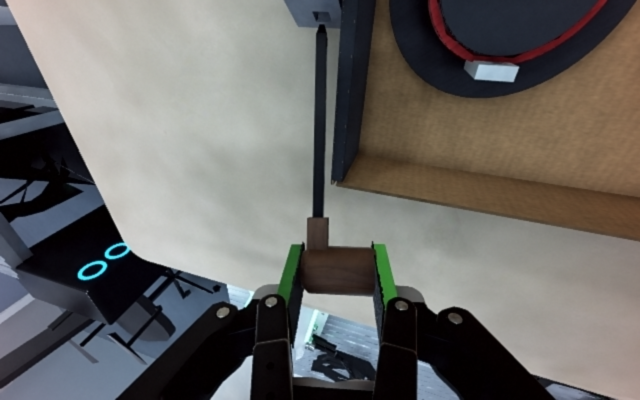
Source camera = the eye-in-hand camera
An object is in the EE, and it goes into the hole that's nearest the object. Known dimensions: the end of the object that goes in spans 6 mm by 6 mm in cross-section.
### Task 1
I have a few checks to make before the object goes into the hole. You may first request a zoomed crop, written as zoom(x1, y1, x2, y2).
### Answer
zoom(270, 0, 370, 100)
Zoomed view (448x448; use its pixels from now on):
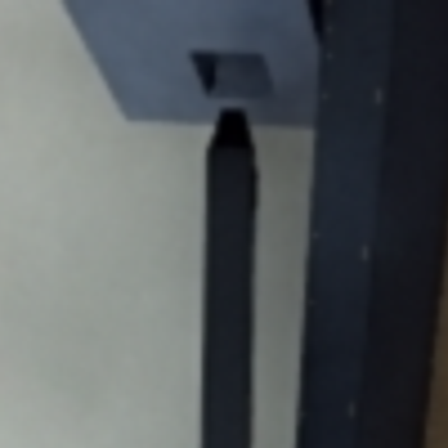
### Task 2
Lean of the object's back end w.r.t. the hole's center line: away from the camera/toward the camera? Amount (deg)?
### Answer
Toward, 6 deg
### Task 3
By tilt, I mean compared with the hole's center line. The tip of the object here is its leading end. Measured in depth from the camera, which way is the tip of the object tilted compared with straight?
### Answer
Away from the camera
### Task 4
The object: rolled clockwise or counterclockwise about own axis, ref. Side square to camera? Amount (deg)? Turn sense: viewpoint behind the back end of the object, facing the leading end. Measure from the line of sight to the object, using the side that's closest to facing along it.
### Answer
Can't tell exactly from this view: probably between 1 deg counterclockwise and 37 deg counterclockwise. I'd look again from closer, or from another side.
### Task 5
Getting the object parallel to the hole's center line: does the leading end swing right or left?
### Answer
Right
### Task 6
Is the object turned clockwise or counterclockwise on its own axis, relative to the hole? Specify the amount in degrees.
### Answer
Can't tell exactly from this view: somewhere between 38 deg clockwise and 2 deg clockwise. A closer look or another angle would help.
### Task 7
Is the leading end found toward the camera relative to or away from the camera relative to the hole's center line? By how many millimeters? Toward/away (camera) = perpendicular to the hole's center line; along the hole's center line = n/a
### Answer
Away, 2.5 mm
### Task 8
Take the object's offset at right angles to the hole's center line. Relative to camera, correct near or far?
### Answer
Near
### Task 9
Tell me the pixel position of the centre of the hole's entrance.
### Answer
[234, 76]
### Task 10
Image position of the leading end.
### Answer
[233, 114]
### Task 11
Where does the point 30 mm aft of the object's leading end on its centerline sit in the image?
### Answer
[228, 356]
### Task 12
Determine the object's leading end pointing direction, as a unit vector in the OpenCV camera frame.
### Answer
[0.02, -1.00, 0.01]
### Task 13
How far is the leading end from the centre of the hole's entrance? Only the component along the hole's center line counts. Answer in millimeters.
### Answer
3.0 mm
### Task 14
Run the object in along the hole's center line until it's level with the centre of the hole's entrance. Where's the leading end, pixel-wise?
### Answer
[237, 89]
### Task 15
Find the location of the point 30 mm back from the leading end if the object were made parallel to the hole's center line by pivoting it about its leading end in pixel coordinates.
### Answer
[191, 361]
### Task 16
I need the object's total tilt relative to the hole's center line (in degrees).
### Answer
10 deg
